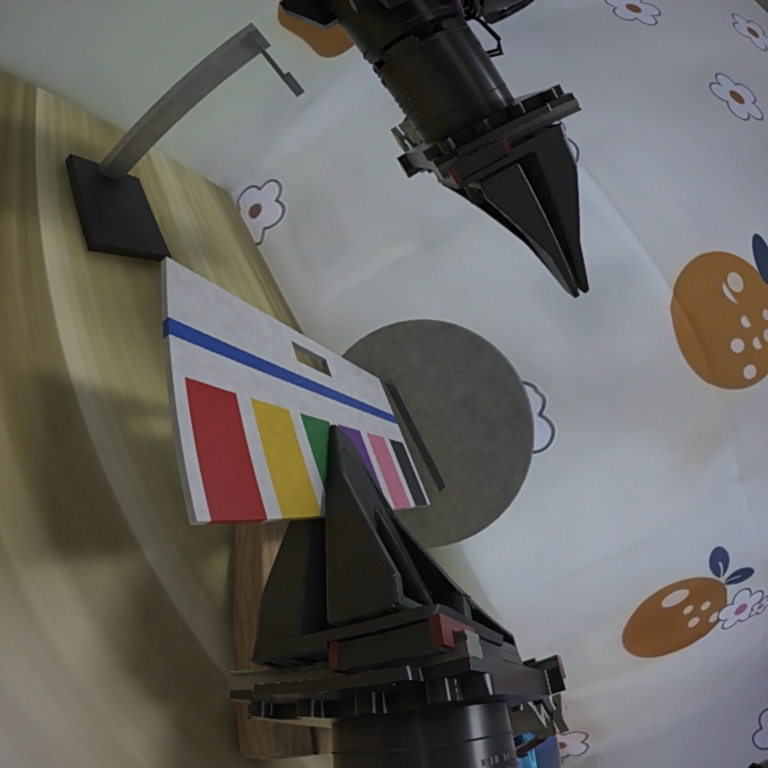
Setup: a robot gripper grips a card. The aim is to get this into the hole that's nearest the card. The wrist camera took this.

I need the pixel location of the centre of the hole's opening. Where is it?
[415, 434]
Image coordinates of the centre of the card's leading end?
[401, 439]
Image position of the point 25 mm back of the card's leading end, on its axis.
[382, 434]
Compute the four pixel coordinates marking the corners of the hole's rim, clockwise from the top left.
[384, 381], [390, 377], [447, 488], [439, 492]
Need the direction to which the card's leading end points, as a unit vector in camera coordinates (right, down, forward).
[0.42, 0.24, 0.88]
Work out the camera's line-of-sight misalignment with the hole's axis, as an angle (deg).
15
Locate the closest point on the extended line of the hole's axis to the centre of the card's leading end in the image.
[398, 435]
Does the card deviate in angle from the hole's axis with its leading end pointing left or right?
Right
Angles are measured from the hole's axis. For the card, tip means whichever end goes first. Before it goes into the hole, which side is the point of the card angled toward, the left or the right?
It's angled toward the right.
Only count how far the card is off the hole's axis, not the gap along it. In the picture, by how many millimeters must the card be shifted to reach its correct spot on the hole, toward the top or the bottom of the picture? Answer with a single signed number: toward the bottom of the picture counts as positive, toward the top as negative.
-2.2 mm
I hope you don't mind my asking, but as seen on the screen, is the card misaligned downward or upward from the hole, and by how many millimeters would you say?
Downward, 2.2 mm
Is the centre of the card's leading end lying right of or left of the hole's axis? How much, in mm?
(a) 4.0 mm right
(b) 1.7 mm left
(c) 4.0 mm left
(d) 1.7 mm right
d
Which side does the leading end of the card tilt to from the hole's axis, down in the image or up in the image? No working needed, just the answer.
Down
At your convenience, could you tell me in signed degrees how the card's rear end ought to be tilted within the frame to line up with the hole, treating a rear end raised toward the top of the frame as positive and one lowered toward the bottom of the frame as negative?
-8°
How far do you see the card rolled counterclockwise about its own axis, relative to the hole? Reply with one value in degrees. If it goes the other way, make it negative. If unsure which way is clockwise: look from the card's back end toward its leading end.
-1
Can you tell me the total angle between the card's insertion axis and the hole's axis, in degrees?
10
